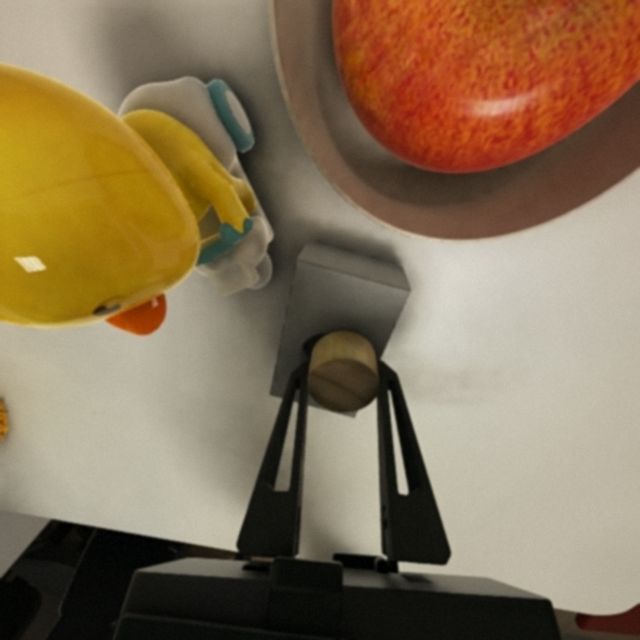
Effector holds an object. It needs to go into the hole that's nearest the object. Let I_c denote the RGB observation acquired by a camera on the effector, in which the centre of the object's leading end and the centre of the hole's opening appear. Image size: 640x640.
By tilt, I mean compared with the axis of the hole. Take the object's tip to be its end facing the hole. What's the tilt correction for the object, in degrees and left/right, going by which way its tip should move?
3.3° right

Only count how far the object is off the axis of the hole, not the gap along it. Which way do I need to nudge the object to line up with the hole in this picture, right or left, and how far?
Left, 6 mm

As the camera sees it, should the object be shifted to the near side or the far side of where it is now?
the far side
